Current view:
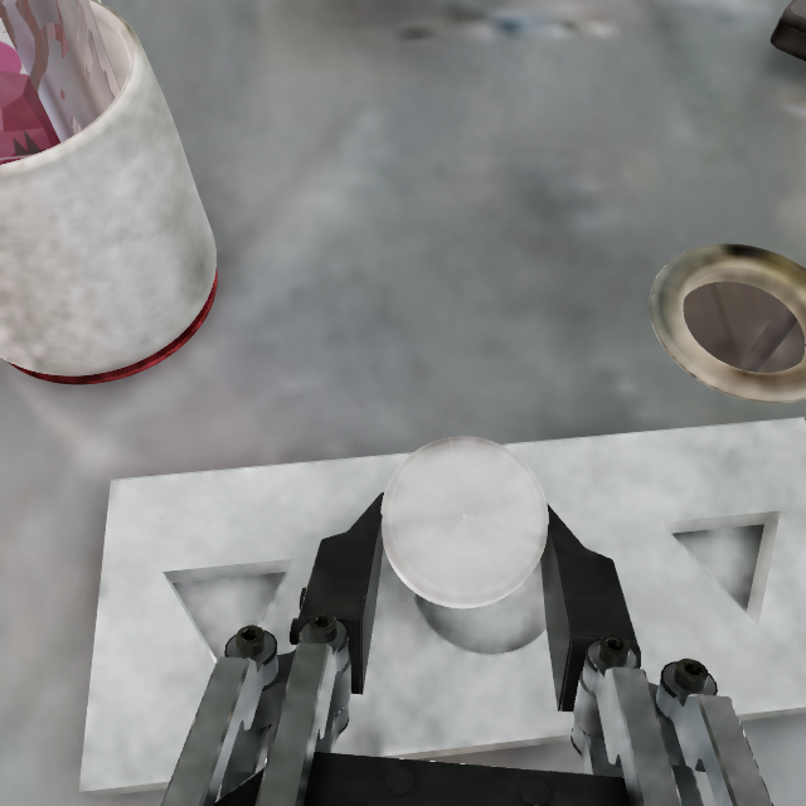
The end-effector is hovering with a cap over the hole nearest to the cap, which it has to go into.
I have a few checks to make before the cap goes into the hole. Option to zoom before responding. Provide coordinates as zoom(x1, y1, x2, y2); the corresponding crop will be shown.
zoom(200, 330, 580, 710)
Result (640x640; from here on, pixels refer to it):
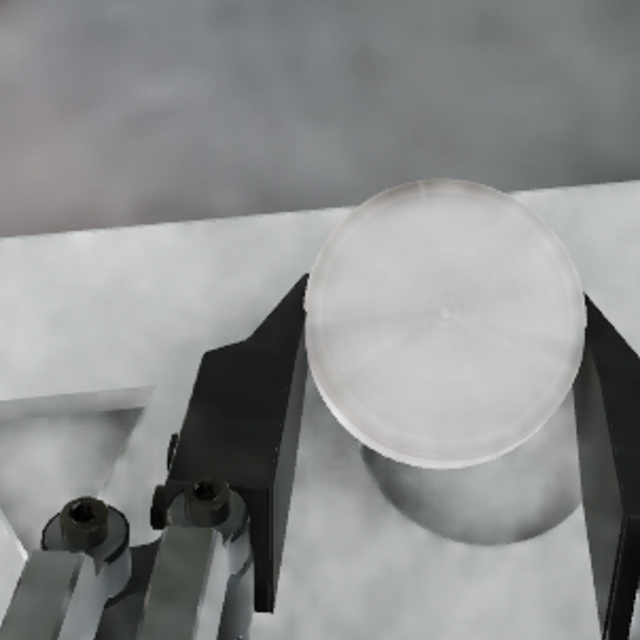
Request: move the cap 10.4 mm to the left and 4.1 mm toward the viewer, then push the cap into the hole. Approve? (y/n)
No. That move goes the wrong way. Tilt the cap's tail end 13° away from the viewer, pivoting on its leading end. Move the cap 10.4 mm to the right and 4.1 mm toward the viewer. Then guide it straight in.
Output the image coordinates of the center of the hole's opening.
(480, 414)
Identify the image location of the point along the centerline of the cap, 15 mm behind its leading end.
(444, 316)
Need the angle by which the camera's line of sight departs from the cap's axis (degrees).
8°
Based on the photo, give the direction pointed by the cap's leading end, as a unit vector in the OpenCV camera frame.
[0.03, 0.30, 0.95]
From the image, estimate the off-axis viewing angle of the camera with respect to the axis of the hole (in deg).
18°
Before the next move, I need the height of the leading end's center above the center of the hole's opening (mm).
21.1 mm
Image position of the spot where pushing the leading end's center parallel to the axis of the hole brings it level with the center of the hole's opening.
(429, 373)
